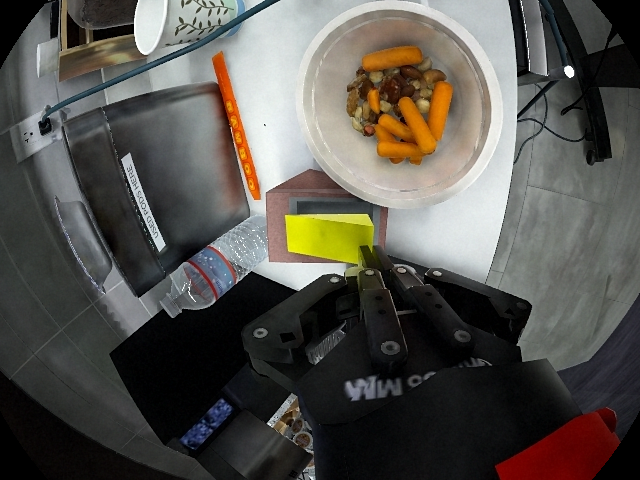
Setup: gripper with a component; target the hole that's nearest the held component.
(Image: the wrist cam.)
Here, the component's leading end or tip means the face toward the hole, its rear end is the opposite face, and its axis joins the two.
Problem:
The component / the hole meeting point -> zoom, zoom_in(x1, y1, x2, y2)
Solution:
zoom_in(210, 130, 400, 320)
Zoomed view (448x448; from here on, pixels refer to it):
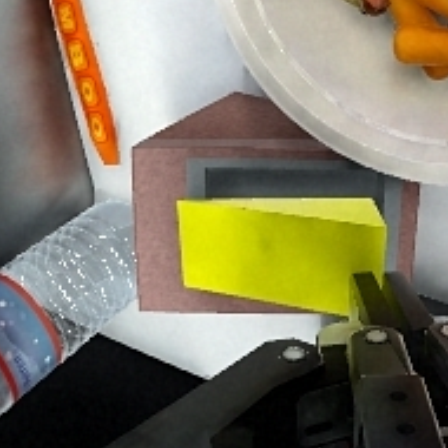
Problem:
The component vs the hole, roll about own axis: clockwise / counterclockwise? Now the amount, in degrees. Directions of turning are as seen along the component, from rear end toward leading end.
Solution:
Counterclockwise, 1 degree
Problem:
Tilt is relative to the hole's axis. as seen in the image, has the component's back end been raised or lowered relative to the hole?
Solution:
it's been lowered.
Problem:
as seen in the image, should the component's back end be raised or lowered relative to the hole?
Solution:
it should be raised.
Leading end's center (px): (275, 242)
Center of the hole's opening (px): (295, 216)
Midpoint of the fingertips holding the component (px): (373, 303)
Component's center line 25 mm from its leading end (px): (277, 275)
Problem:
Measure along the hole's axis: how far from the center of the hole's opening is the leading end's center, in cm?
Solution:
Hard to tell from nearly end-on: probably 1.30 to 3.60 cm. A look from the side would help.
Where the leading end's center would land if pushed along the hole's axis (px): (272, 218)
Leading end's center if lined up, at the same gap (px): (301, 241)
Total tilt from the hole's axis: 5 degrees
